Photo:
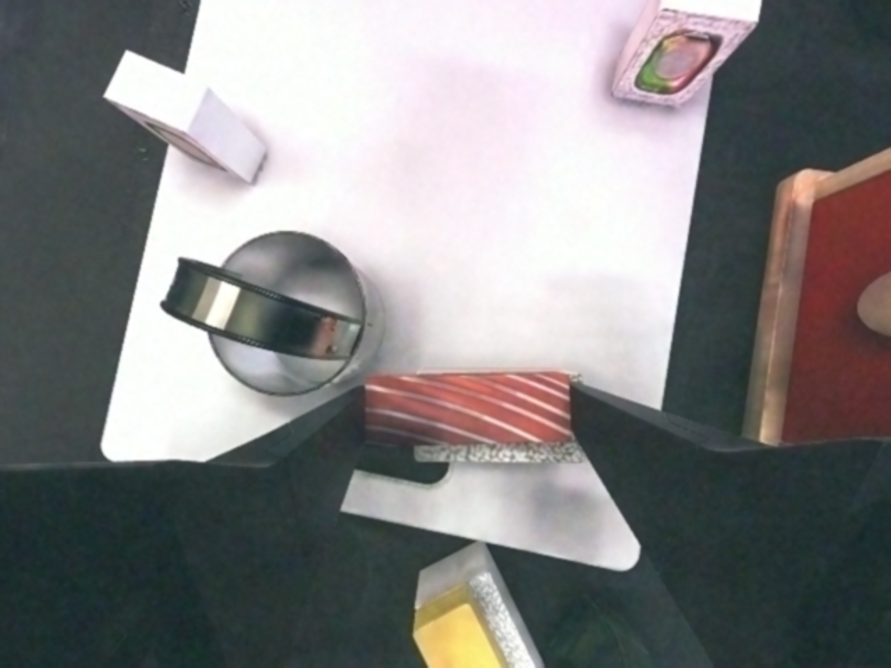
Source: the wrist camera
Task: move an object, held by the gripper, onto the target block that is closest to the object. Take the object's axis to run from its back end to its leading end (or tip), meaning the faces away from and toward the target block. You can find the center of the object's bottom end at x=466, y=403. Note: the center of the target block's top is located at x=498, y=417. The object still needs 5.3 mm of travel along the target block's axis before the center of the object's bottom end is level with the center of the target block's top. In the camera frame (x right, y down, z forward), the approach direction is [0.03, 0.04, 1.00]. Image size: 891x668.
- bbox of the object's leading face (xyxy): [371, 370, 559, 437]
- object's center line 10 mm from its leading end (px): x=469, y=409
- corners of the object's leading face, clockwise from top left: x=371, y=374, x=557, y=370, x=559, y=432, x=371, y=437
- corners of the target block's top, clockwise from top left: x=412, y=372, x=584, y=372, x=586, y=464, x=412, y=462
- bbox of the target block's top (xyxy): [412, 372, 586, 464]
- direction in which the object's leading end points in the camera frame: [-0.05, 0.05, 1.00]
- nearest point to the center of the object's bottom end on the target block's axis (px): x=500, y=421
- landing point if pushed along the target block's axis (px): x=465, y=400
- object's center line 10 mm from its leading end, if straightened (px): x=467, y=409

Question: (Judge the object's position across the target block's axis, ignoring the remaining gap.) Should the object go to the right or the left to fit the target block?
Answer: It should go to the right.

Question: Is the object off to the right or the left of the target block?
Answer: It's off to the left.

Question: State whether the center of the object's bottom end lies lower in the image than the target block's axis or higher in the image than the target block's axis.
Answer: higher

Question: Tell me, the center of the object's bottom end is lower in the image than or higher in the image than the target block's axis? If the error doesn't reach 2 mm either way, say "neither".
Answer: higher

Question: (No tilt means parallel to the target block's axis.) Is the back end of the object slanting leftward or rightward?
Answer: It slants rightward.

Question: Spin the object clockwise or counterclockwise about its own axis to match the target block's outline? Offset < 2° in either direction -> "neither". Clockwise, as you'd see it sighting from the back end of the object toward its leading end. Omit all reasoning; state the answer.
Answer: neither
